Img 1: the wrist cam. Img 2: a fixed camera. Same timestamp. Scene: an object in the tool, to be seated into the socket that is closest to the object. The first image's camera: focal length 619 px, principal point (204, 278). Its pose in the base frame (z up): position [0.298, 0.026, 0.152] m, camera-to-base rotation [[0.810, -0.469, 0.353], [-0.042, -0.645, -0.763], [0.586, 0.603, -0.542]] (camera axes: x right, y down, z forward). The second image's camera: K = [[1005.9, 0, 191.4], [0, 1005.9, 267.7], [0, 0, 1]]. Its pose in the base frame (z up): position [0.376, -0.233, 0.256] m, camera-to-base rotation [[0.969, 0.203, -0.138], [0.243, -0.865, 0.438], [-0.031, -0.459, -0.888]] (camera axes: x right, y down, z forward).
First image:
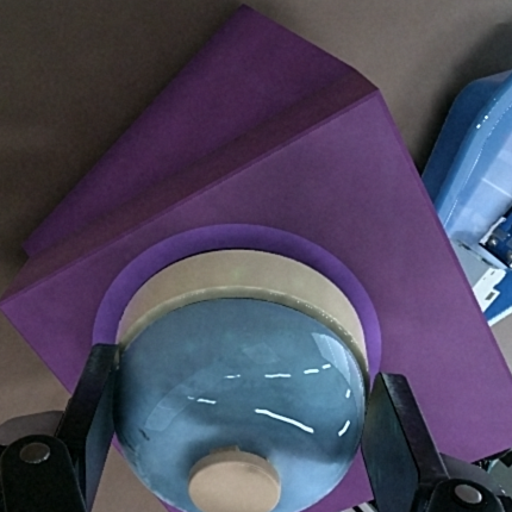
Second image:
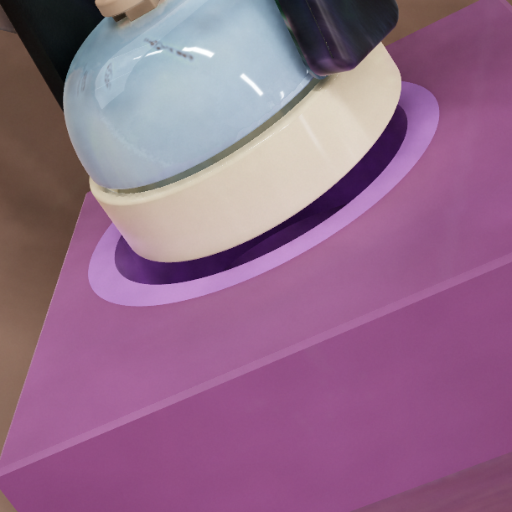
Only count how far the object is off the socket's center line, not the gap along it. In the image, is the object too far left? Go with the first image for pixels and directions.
No

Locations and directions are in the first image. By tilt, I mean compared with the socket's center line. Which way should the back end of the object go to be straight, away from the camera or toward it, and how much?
Toward the camera, 7 degrees.

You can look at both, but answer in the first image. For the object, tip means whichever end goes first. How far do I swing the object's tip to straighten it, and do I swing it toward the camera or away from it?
7°, away from the camera

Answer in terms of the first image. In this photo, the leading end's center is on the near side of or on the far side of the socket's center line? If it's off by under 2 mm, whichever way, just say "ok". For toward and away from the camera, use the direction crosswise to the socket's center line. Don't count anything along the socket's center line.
Near side

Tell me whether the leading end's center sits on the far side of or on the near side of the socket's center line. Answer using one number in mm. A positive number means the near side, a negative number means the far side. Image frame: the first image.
4

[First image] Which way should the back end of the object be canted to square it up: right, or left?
It should be canted right.

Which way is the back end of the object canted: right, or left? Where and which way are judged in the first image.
It's canted left.
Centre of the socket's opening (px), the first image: (235, 358)
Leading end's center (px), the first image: (239, 354)
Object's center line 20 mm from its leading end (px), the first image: (237, 407)
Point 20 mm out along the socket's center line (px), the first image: (235, 402)
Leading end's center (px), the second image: (257, 152)
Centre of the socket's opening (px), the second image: (254, 184)
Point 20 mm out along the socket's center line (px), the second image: (210, 103)
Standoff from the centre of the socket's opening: 5 mm
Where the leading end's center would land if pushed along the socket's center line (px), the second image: (267, 171)
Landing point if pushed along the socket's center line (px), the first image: (239, 344)
